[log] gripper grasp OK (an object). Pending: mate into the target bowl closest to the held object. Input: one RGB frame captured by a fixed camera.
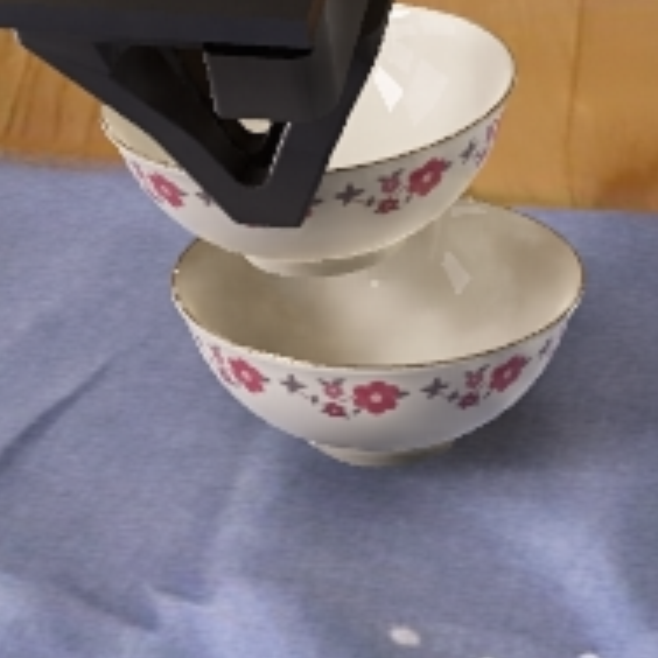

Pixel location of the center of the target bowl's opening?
x=377, y=270
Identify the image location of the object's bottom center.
x=325, y=235
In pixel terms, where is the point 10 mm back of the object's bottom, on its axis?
x=320, y=195
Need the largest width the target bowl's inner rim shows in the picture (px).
398 px
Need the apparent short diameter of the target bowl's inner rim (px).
171 px
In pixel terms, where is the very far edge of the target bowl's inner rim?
x=374, y=192
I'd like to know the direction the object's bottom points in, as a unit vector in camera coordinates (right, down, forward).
[0.09, 0.93, 0.36]
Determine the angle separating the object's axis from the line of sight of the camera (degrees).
62.2 degrees
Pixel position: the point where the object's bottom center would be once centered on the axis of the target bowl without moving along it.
x=377, y=251
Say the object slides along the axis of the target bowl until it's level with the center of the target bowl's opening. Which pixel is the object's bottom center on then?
x=325, y=254
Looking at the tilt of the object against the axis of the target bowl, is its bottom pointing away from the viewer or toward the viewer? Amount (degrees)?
away, 3.7 degrees
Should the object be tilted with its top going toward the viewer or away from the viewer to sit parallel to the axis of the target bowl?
away
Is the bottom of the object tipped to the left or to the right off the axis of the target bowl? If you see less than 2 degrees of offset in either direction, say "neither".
right
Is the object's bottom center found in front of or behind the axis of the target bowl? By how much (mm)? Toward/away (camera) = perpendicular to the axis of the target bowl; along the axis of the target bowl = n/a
behind, 9.3 mm
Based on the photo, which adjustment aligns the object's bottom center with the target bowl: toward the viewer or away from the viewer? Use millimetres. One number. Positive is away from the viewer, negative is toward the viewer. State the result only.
-9.3
